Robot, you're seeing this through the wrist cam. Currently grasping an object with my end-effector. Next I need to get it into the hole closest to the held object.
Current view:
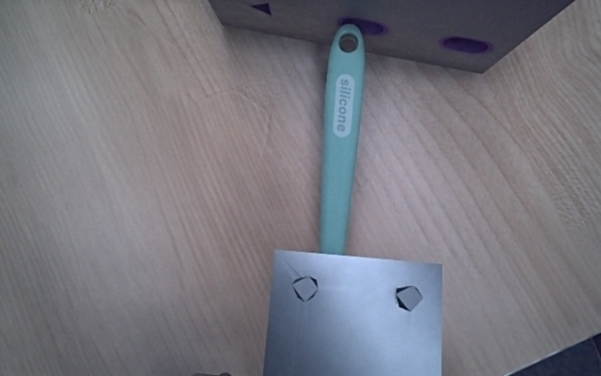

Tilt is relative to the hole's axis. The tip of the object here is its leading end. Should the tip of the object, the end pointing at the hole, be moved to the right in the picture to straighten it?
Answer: Yes
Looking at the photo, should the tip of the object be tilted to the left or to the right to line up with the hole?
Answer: To the right.
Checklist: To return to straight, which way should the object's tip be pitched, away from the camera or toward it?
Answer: The tip should be pitched 4° away from the camera.
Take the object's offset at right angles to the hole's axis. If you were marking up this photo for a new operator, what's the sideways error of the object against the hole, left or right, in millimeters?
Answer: Left, 5.1 mm
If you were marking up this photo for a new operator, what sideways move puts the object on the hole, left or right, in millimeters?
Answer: Right, 5.1 mm
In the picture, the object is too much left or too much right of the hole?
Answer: Too much left
